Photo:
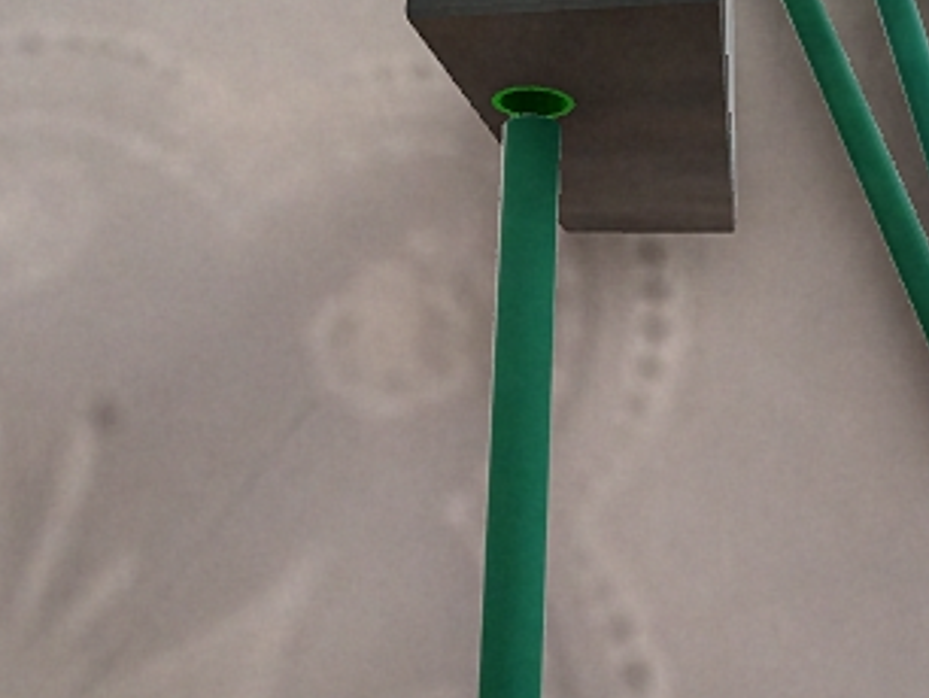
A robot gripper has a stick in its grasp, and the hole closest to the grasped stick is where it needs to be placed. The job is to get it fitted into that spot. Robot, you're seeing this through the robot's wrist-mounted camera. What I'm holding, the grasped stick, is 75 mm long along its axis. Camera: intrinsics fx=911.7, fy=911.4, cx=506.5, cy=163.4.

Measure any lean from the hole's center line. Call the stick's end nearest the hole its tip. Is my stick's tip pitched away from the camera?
No.
